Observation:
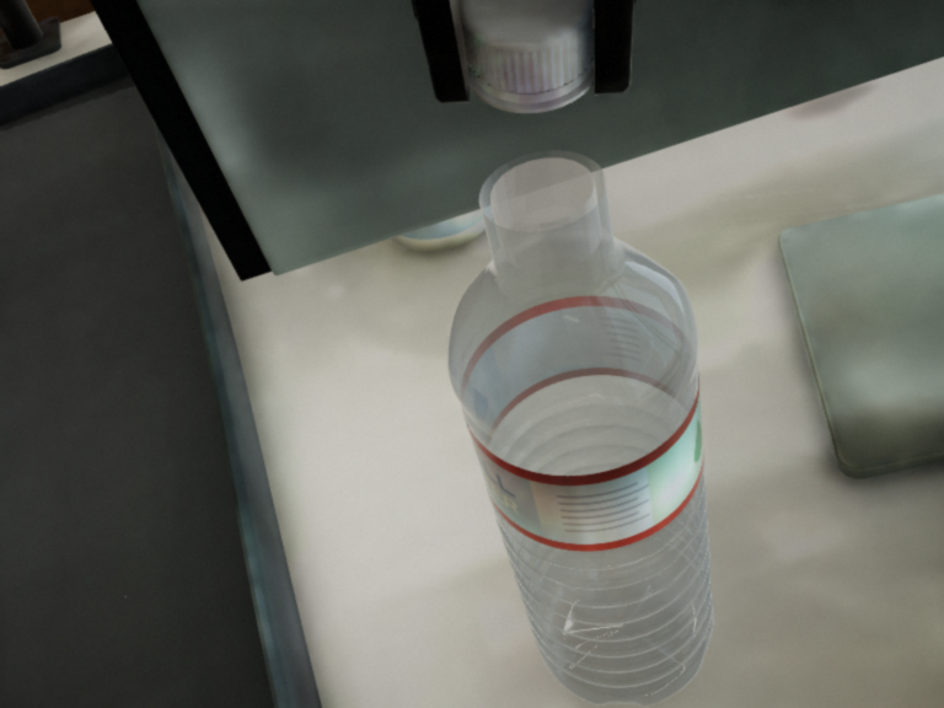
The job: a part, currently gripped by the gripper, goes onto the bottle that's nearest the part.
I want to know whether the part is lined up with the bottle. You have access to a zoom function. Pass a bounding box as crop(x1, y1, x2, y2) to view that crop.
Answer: crop(370, 0, 770, 400)
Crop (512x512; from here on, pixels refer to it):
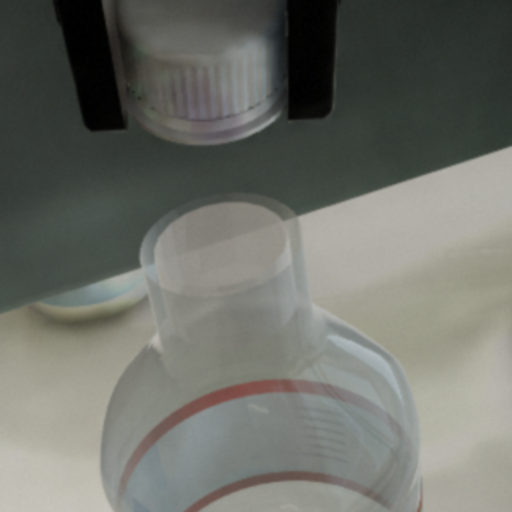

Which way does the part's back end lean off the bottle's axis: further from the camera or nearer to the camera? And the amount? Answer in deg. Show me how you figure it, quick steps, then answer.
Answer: If it were straight, the part would be seen about 59° from end-on
It's seen about 46° from end-on
Its back end leans 59 - 46 = 13° nearer to the camera, so its lower end points further from the camera
Answer: 13 deg nearer

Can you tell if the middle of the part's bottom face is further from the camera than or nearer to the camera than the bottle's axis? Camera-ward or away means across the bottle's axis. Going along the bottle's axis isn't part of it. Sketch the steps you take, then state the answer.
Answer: Lower end at (208, 81), bottle at (220, 243)
Gap along the axis ≈ 25.2 mm
Pushed straight on, it lands at (232, 213)
Its miss has a component of 26.4 px further from the camera
Scale that way ≈ 3.66 px/mm
Offset = 26.4 / 3.66 = 7.2 mm
Answer: Further

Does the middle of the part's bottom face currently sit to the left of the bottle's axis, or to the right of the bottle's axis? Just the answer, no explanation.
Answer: Right

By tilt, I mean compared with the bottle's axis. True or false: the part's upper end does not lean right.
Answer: false

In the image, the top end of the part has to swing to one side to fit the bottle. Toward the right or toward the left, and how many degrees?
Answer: Toward the left, 4°
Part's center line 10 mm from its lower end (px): (204, 30)
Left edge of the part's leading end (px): (120, 95)
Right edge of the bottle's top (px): (288, 229)
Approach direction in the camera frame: [0.20, 0.68, 0.71]
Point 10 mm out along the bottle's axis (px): (210, 193)
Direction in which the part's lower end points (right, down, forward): [0.11, 0.51, 0.85]
